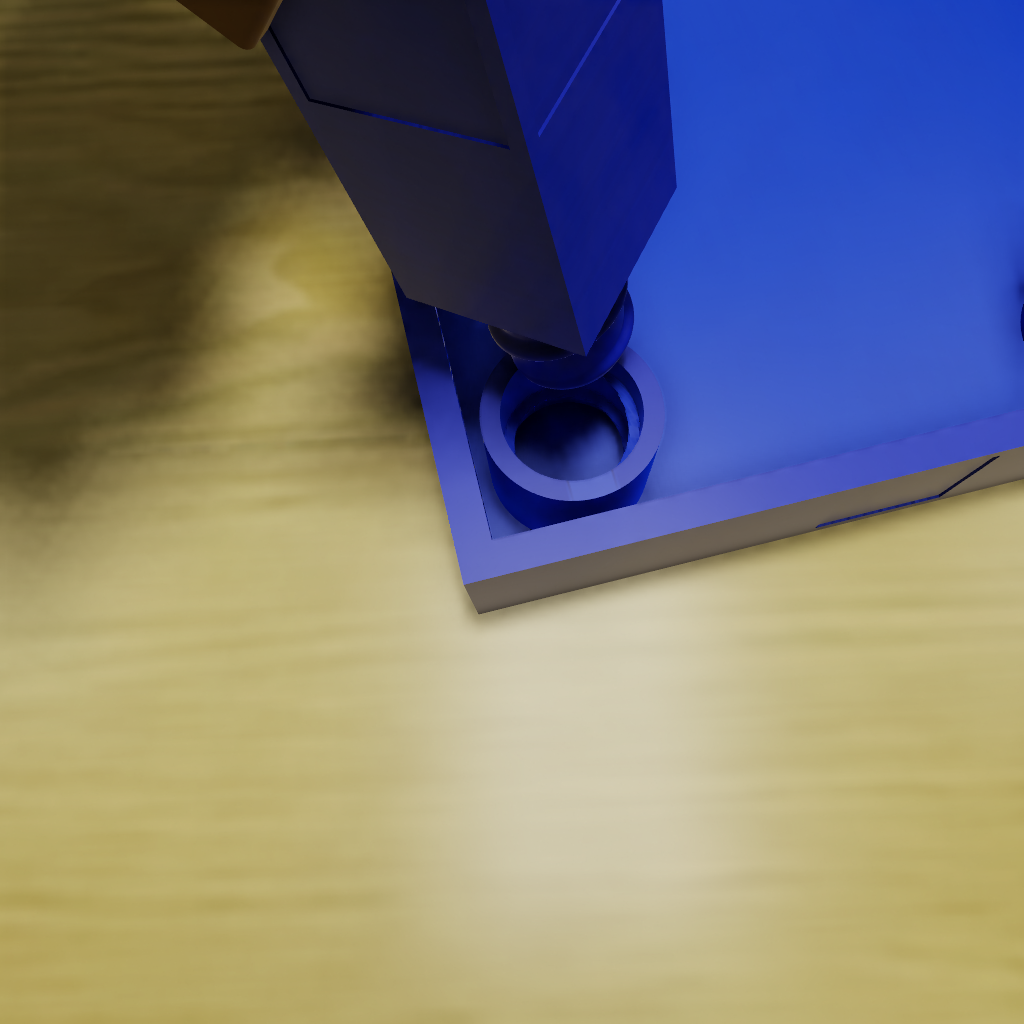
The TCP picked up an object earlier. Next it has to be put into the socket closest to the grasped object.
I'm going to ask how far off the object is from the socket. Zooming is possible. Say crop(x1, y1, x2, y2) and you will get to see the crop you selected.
crop(200, 0, 830, 630)
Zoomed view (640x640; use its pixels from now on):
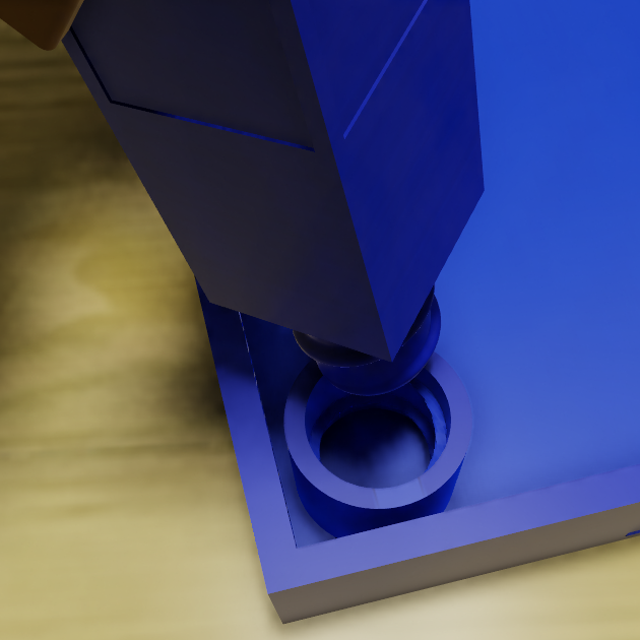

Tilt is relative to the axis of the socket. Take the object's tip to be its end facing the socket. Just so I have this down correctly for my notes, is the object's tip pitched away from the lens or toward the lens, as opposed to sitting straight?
Toward

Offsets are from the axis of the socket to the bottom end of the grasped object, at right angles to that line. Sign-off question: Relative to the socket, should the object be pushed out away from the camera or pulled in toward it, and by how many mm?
In toward the camera, 11.4 mm

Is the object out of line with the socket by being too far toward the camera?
No

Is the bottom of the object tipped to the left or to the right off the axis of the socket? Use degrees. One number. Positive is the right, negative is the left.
11
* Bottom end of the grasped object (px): (374,345)
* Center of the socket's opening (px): (377,418)
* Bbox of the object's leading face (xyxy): [316, 294, 434, 399]
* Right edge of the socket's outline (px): (451,421)
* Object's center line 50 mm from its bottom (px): (302,107)
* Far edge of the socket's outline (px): (380,352)
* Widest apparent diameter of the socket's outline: 147 px
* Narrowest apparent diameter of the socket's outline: 134 px
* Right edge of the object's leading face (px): (436,341)
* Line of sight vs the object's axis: 34 degrees
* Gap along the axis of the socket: 4.2 mm
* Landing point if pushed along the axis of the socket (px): (374,356)
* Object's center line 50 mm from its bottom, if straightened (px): (383,137)
